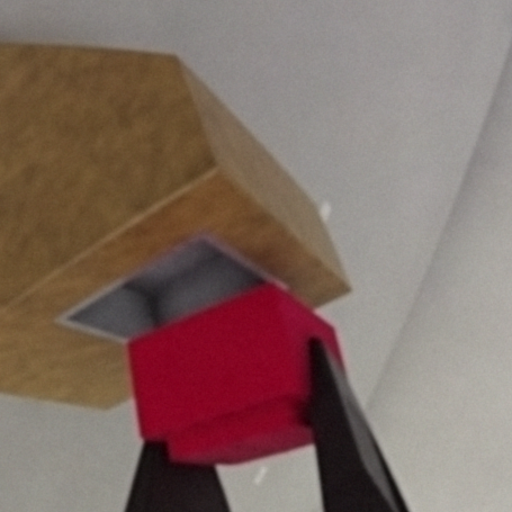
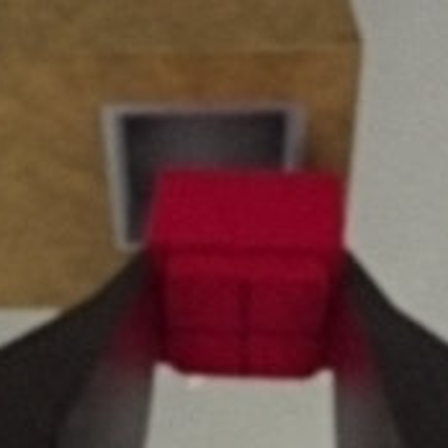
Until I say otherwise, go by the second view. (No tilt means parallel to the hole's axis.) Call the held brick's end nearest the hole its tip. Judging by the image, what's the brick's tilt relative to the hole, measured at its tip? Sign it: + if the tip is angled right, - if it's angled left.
5.5°
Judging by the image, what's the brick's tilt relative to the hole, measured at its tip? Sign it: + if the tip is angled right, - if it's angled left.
5.5°
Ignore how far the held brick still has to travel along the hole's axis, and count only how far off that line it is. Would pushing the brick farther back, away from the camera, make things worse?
Yes
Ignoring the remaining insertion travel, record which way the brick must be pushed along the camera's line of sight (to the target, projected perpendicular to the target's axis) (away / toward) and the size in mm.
Toward, 6.1 mm
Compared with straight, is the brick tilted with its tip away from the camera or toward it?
It's tilted with its tip away from the camera.
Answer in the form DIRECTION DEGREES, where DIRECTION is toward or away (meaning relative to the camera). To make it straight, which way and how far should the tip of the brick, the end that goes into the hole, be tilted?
toward 2.1
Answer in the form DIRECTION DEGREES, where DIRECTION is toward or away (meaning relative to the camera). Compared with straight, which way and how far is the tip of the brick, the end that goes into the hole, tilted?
away 2.1
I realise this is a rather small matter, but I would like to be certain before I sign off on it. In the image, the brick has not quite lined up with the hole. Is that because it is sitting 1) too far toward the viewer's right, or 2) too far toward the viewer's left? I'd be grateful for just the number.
1
